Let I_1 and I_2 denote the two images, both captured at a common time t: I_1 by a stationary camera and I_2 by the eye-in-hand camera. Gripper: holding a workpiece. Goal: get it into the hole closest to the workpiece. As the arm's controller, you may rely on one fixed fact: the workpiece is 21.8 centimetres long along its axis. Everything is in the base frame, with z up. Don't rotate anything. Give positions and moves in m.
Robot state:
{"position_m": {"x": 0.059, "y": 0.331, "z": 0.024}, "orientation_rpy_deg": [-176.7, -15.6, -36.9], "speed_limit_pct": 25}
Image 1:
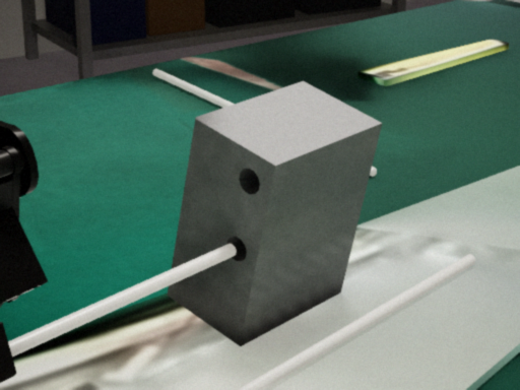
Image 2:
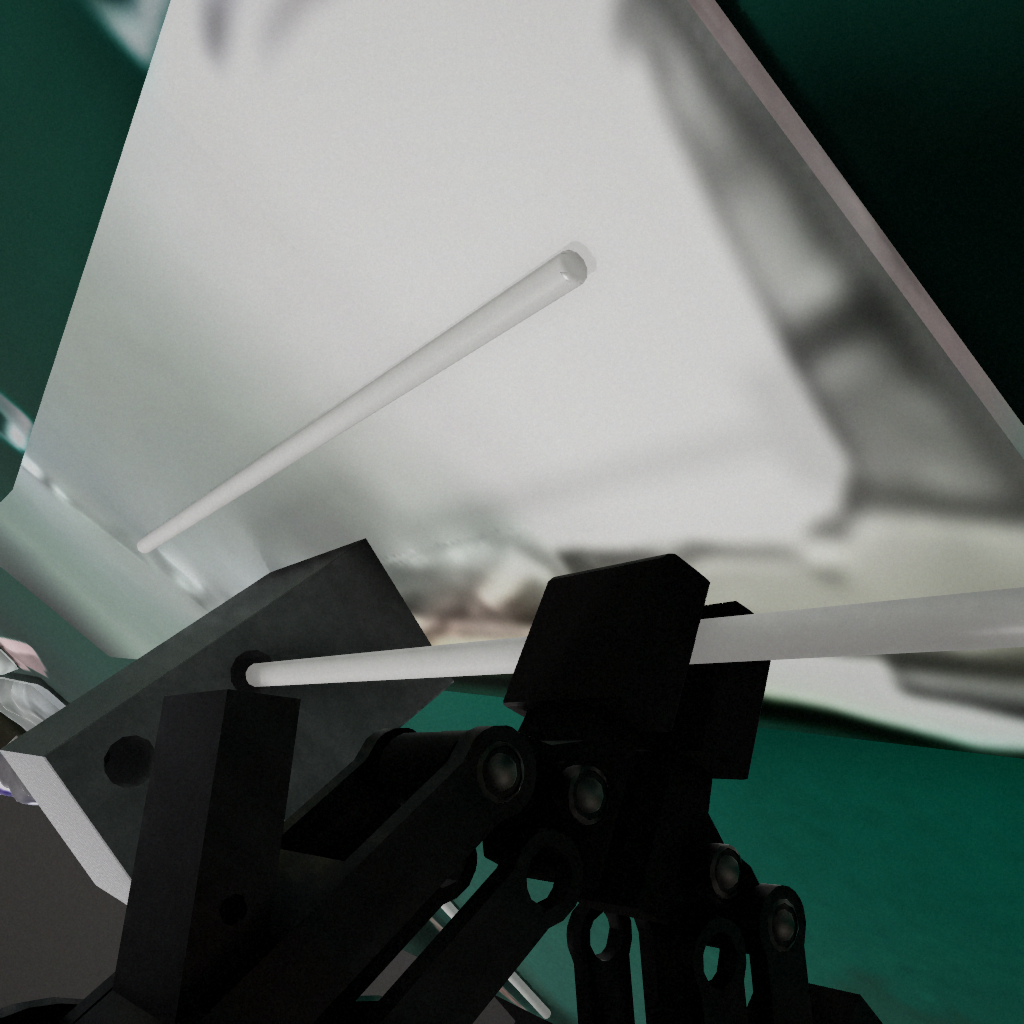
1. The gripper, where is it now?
{"x": 0.059, "y": 0.331, "z": 0.024}
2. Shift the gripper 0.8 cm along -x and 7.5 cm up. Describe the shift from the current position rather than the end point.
{"x": -0.008, "y": 0.000, "z": 0.075}
